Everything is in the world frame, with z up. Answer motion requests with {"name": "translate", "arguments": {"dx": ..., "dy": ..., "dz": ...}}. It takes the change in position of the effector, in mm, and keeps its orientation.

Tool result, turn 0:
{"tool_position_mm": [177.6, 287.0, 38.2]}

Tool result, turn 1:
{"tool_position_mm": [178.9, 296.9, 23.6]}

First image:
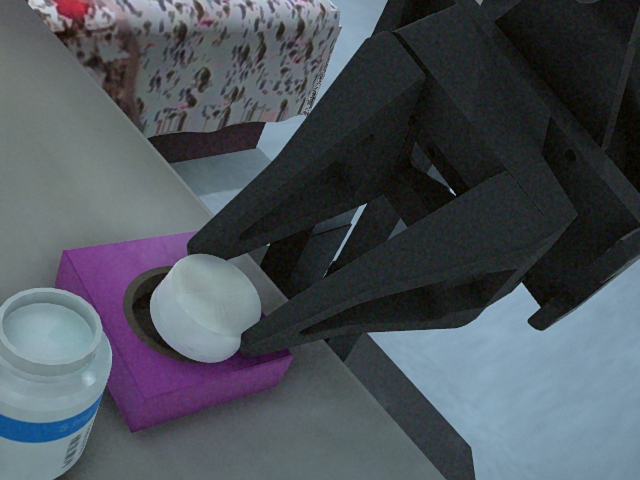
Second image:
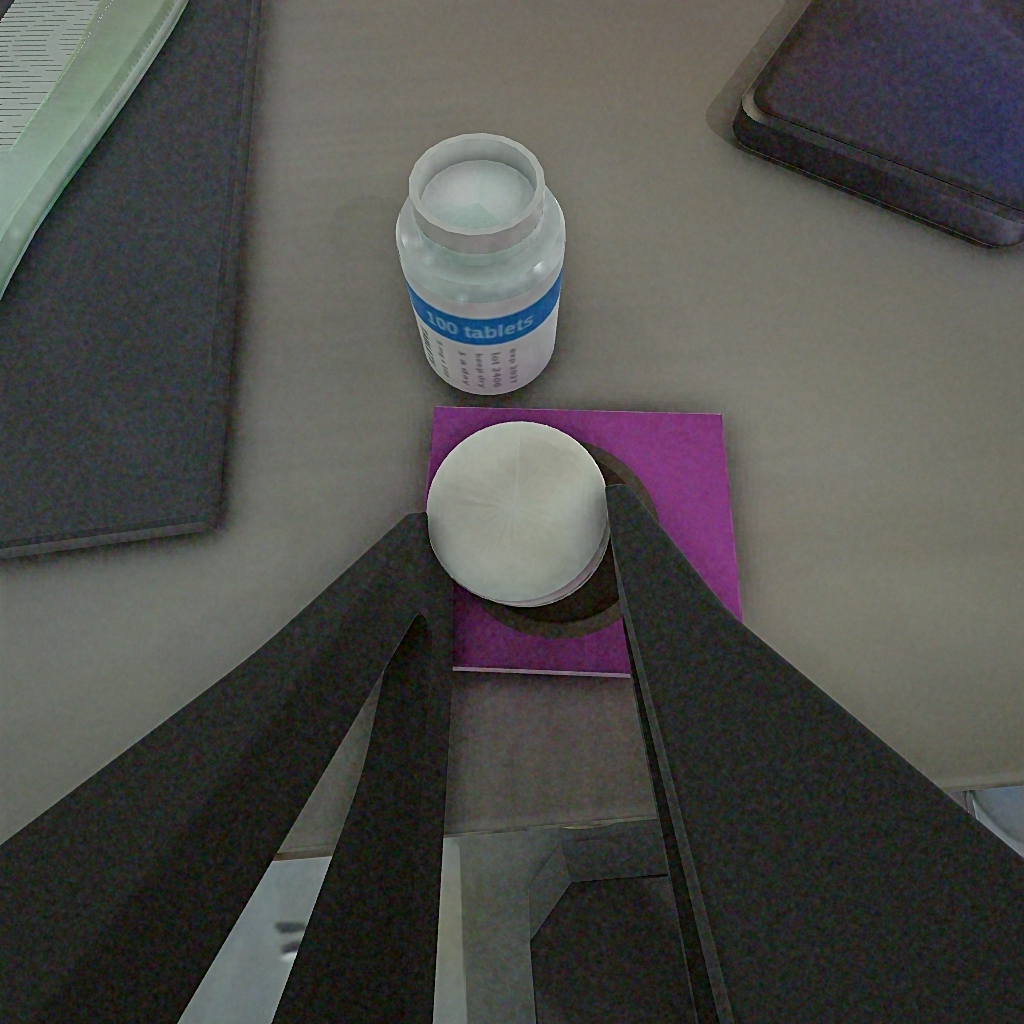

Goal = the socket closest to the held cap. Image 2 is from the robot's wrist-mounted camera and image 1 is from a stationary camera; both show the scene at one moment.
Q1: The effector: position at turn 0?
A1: [177.6, 287.0, 38.2]

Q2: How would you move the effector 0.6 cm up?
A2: {"name": "translate", "arguments": {"dx": 0.0, "dy": 0.0, "dz": 6.0}}
